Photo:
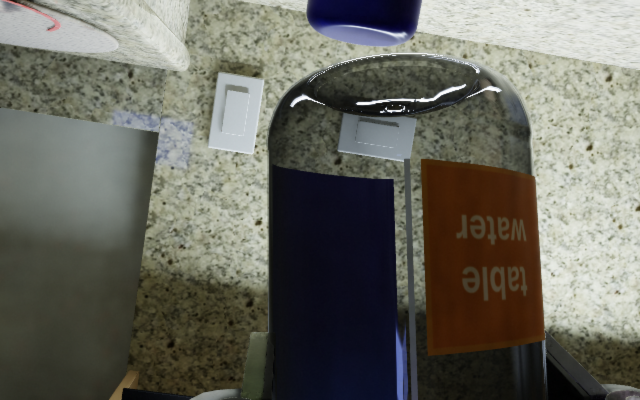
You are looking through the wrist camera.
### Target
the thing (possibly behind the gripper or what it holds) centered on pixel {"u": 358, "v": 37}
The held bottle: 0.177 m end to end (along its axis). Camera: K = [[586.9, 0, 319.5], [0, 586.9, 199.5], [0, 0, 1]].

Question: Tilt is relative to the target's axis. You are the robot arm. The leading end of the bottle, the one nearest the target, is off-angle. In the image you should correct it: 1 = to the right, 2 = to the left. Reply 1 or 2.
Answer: 1
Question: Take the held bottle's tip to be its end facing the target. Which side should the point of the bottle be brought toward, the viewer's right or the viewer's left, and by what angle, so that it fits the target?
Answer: The viewer's right, 10.1°
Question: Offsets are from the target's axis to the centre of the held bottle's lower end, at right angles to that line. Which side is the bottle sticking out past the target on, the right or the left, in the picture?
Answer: right
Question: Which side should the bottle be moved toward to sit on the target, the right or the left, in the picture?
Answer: left
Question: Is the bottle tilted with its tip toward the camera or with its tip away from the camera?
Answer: It's tilted 10.8° with its tip away from the camera.
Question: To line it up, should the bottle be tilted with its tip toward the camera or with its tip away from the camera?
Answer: Tilt it 10.8° with its tip toward the camera.
